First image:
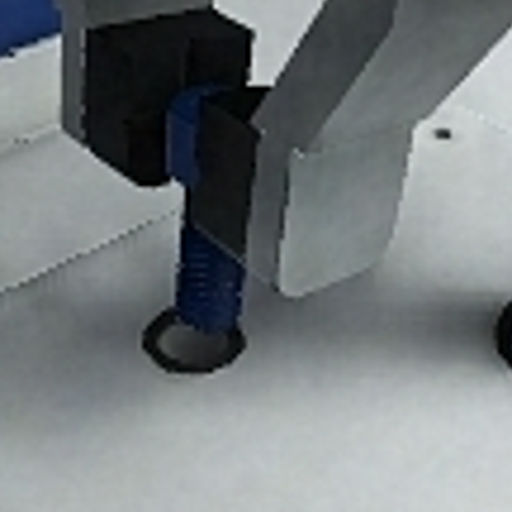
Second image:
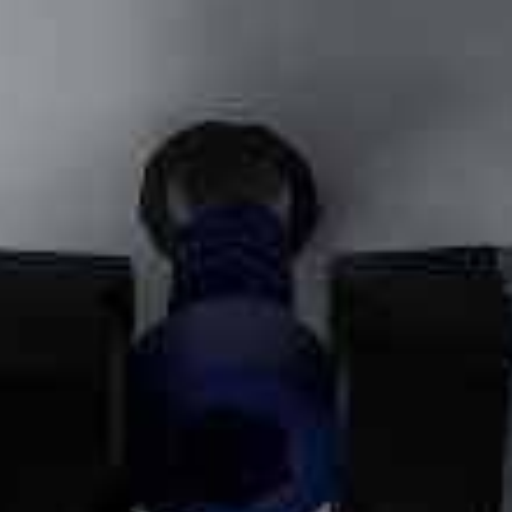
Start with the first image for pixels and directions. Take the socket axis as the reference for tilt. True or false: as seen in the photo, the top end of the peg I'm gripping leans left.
False
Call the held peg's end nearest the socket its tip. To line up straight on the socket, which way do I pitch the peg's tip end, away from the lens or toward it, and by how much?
Away from the lens, 5°
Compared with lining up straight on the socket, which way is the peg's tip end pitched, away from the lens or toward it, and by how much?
Toward the lens, 5°
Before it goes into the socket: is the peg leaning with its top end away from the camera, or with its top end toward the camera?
away
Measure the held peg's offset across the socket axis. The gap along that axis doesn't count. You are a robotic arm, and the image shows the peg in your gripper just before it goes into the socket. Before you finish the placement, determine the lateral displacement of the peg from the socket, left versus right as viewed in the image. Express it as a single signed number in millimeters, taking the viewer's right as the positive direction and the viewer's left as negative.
+1.7 mm
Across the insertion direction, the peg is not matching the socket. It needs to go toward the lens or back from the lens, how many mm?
Toward the lens, 1.7 mm.
